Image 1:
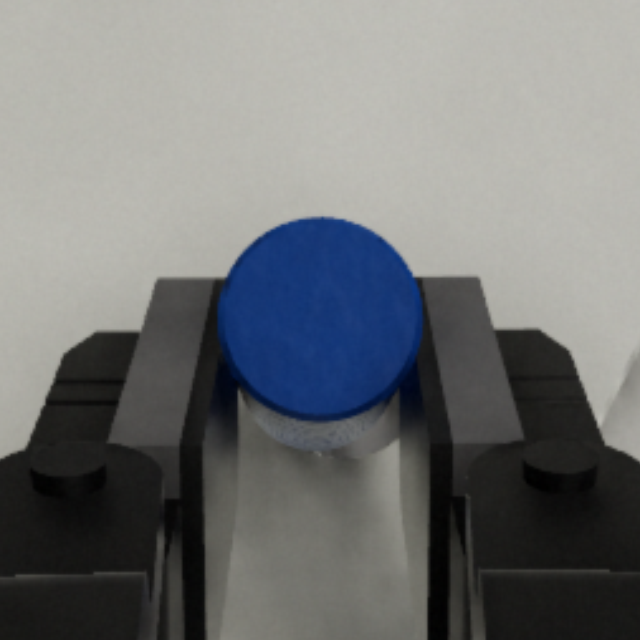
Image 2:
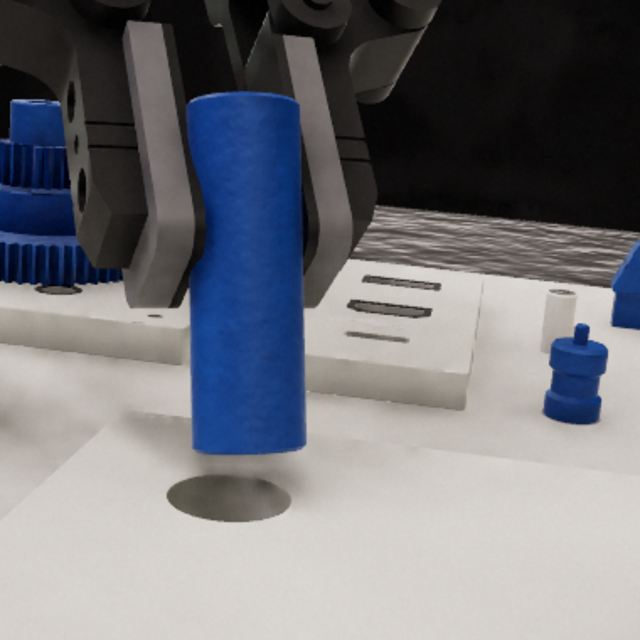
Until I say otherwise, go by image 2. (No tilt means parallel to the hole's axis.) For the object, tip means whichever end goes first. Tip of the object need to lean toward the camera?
No

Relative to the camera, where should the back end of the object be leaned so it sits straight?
Toward the camera

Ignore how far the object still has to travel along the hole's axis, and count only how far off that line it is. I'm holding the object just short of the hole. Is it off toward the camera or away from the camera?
It's off away from the camera.

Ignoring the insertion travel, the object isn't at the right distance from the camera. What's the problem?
It's too far from the camera.

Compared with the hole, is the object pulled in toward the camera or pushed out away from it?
Pushed out

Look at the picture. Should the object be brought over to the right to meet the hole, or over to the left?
left

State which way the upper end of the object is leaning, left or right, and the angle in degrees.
Left, 5 degrees
